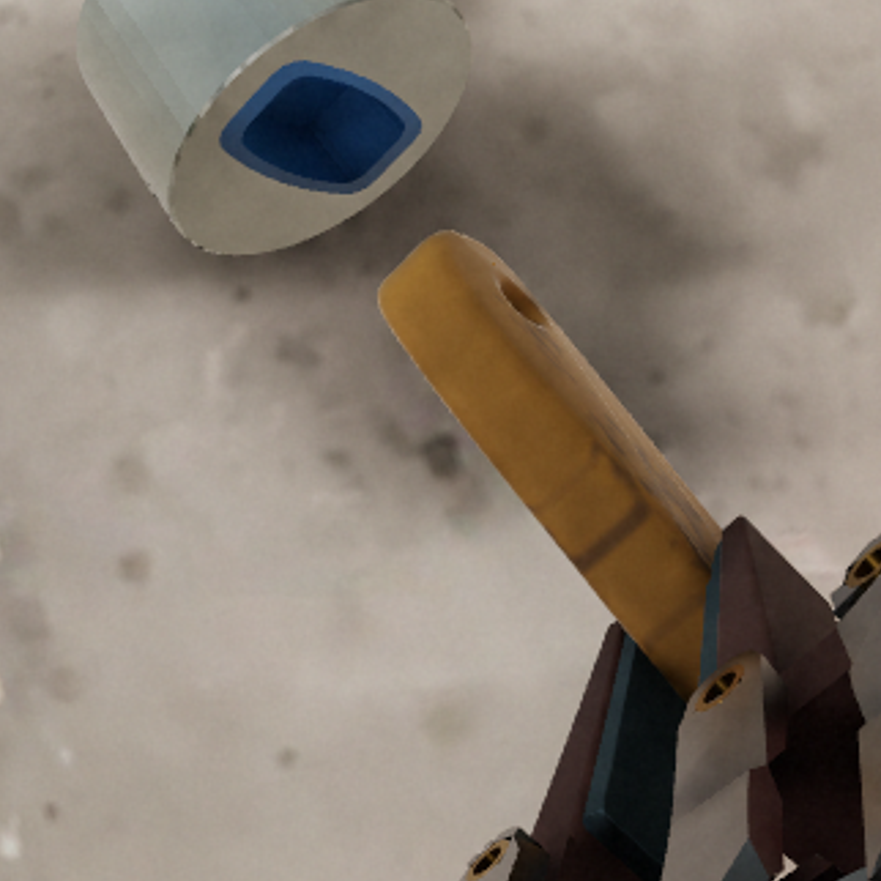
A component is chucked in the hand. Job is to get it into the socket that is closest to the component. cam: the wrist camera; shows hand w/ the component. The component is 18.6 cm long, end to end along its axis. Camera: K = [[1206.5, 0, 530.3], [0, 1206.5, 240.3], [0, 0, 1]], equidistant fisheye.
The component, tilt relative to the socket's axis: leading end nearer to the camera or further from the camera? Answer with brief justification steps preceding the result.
If it were straight, the component would be seen about 66° from end-on
It's seen about 63° from end-on
Its back end leans 66 - 63 = 3° nearer to the camera, so its leading end points further from the camera
=> further
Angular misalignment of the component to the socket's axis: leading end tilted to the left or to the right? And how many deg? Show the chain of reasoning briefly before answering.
Leading end at [428, 262]
50 mm back along its center line: [610, 495]
If it were straight, that would be at [613, 497]
The difference has a component of 1.5 px to the left
At about 6.54 px/mm, that's 1.5 / 6.54 = 0.2 mm
Its back end leans asin(0.2 / 50) = 0° that way
=> 0°
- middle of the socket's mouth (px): [328, 133]
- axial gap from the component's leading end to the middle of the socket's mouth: 32.1 mm
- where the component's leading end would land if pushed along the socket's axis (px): [327, 132]
